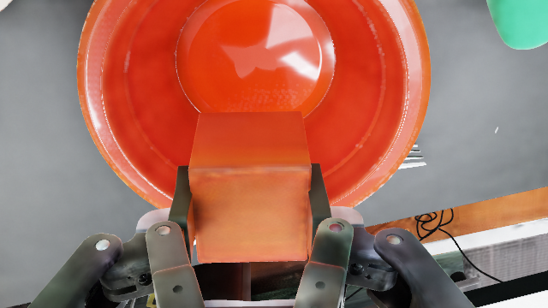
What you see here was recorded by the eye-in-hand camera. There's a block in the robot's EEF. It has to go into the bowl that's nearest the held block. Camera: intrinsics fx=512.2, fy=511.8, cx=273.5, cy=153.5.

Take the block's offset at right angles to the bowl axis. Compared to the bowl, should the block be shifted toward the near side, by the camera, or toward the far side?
Toward the near side, 13 mm.
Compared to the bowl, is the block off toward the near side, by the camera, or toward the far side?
Toward the far side, 13 mm.
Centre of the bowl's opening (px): (256, 104)
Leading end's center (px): (251, 156)
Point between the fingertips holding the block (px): (251, 181)
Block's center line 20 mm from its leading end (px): (251, 180)
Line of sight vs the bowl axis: 27.5°
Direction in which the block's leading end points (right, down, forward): [-0.03, -0.53, 0.85]
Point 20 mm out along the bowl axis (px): (256, 124)
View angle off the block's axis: 32.3°
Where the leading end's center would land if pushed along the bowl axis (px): (251, 127)
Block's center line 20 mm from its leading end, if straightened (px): (252, 181)
